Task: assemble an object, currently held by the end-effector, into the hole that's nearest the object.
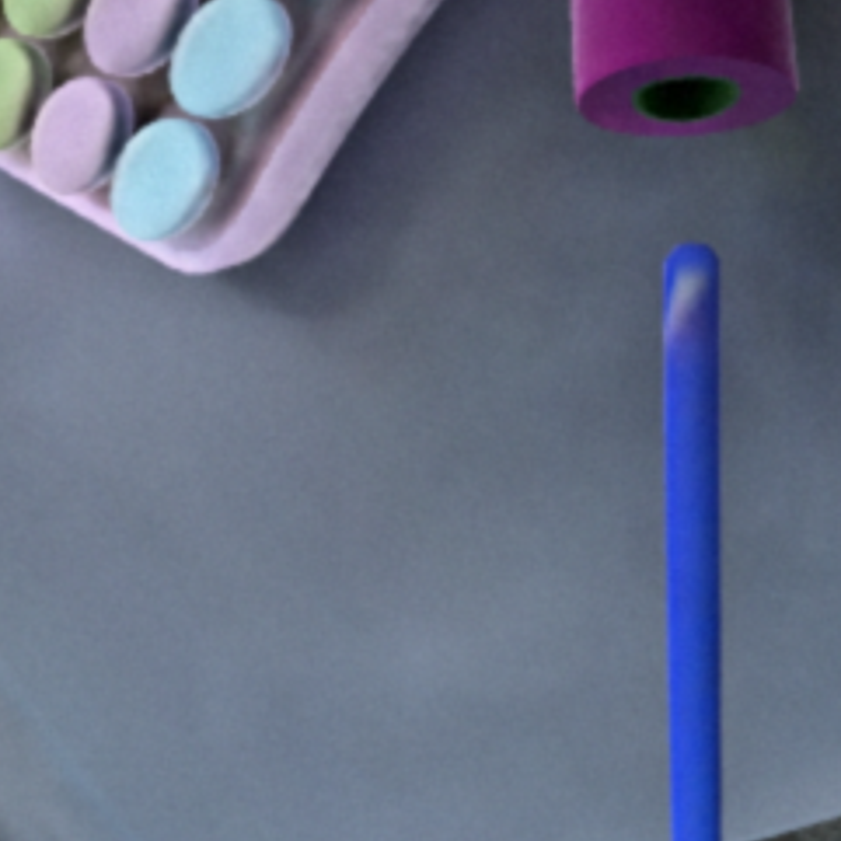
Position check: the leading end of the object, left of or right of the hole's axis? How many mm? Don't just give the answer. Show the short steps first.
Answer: Leading end at x=692, y=244, hole at x=687, y=100
Gap along the axis ≈ 12.8 mm
Pushed straight in, it lands at x=684, y=134
Its miss has a component of 4.8 px left
Scale that way ≈ 10.1 px/mm
Offset = 4.8 / 10.1 = 0.5 mm
Answer: 0.5 mm left
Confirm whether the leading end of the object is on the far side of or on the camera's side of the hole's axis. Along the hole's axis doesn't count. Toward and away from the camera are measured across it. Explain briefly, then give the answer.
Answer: Leading end at x=692, y=244, hole at x=687, y=100
Gap along the axis ≈ 12.8 mm
Pushed straight in, it lands at x=684, y=134
Its miss has a component of 33.8 px away from the camera
Scale that way ≈ 3.44 px/mm
Offset = 33.8 / 3.44 = 9.8 mm
Answer: Far side
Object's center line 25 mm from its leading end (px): x=693, y=476
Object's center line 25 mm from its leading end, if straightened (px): x=708, y=476
